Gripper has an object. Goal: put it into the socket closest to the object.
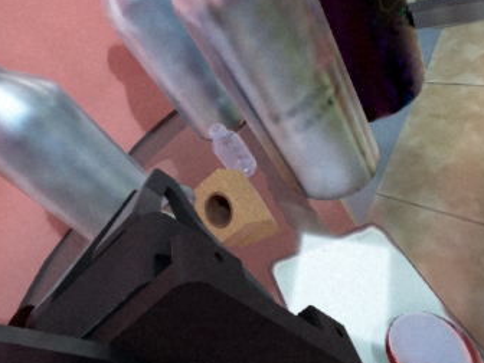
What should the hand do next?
Swing the object's tail end 14° toward the bottom of the picture and 5° away from the viewer, pivoting on its leading end. Move the object 6.6 mm toward the bottom of the picture and 2.6 mm away from the viewer. Then guide it straight in.
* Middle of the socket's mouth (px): (218, 209)
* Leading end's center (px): (183, 201)
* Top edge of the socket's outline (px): (216, 194)
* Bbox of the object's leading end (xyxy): [172, 186, 195, 216]
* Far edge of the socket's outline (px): (206, 210)
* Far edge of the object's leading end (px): (172, 202)
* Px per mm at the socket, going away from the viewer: 1.3
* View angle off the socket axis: 36°
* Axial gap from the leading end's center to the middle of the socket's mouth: 35.4 mm
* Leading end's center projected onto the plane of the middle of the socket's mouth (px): (220, 198)
